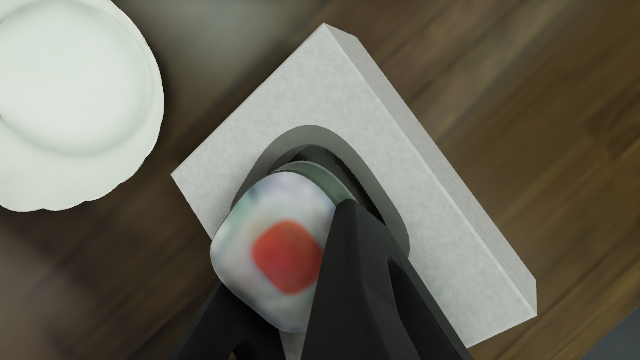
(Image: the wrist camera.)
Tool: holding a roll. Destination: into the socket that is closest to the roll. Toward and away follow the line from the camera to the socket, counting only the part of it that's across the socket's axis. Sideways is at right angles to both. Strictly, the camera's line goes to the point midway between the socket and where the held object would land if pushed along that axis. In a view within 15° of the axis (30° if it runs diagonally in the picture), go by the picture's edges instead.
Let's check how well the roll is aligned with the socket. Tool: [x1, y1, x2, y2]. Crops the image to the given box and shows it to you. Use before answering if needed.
[180, 50, 490, 360]
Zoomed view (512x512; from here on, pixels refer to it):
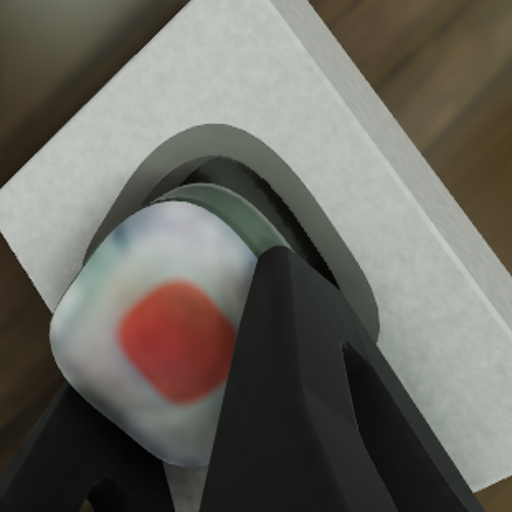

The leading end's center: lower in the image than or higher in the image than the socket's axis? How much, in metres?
Lower, 0.002 m

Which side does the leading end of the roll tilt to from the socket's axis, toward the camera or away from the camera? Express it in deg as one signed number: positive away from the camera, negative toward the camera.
6

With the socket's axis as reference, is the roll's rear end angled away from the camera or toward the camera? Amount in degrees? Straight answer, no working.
Toward, 6°

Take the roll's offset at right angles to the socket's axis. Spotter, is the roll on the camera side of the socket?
Yes

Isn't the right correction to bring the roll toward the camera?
No

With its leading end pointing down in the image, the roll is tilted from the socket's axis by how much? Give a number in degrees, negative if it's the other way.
-8

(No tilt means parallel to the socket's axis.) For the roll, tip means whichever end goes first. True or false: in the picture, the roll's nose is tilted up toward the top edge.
True

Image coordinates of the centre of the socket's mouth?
x=215, y=291

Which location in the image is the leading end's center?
x=209, y=308

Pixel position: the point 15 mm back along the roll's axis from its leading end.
x=174, y=347

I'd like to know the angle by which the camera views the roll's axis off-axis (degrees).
26°

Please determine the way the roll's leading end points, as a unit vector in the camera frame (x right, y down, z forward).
[0.27, -0.21, 0.94]

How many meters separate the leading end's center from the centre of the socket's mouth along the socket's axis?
0.006 m

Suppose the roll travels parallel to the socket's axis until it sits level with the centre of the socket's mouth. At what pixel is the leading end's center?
x=225, y=299

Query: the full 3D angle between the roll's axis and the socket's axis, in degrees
10°
